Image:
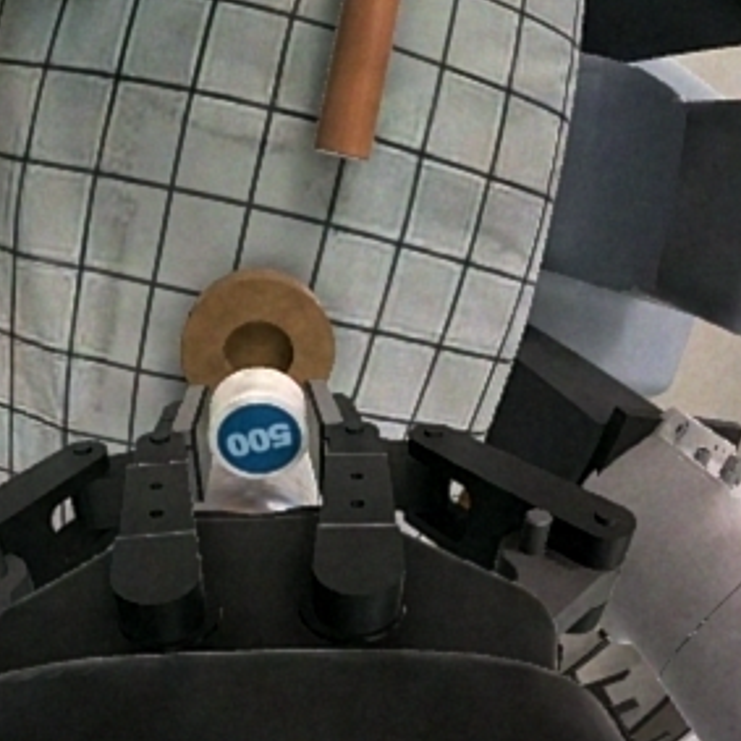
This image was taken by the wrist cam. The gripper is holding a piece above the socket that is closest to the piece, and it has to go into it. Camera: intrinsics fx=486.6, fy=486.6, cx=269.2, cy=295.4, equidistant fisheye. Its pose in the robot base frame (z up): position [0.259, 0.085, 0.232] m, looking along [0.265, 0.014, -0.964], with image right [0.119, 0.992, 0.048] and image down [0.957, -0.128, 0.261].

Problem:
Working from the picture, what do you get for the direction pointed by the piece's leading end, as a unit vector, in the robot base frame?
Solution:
[0.00, 0.01, -1.00]

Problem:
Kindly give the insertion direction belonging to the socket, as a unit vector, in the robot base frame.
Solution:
[0.00, 0.00, -1.00]

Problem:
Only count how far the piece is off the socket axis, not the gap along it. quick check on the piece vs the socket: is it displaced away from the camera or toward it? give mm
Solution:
toward the camera, 8.5 mm
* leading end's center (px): (258, 412)
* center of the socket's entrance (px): (258, 354)
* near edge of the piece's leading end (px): (255, 368)
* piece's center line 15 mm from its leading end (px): (259, 436)
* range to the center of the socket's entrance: 22.5 cm
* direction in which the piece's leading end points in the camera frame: [-0.04, -0.27, 0.96]

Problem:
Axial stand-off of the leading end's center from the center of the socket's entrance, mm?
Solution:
Unclear from this far: roughly 53 to 77 mm. A closer look would settle it.
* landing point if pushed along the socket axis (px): (254, 337)
